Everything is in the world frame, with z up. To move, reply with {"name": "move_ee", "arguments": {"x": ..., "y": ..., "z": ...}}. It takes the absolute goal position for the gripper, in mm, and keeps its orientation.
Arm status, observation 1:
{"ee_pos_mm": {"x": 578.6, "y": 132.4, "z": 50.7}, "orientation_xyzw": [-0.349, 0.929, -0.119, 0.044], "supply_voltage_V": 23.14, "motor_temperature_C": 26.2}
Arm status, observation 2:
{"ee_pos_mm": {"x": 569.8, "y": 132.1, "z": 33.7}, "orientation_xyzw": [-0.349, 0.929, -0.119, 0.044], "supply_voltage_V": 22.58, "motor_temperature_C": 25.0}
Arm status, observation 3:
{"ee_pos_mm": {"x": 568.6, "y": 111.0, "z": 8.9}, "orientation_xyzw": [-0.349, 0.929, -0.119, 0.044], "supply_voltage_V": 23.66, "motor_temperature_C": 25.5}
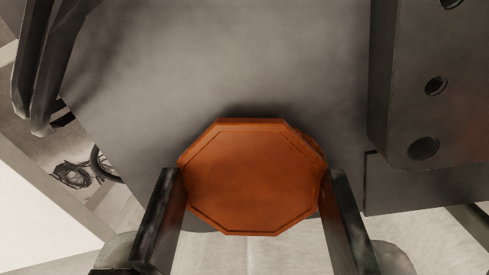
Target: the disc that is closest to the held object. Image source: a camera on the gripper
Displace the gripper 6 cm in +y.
{"name": "move_ee", "arguments": {"x": 568.6, "y": 171.0, "z": 8.9}}
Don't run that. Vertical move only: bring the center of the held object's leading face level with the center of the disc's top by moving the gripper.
{"name": "move_ee", "arguments": {"x": 568.6, "y": 111.0, "z": 3.2}}
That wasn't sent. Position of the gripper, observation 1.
{"x": 578.6, "y": 132.4, "z": 50.7}
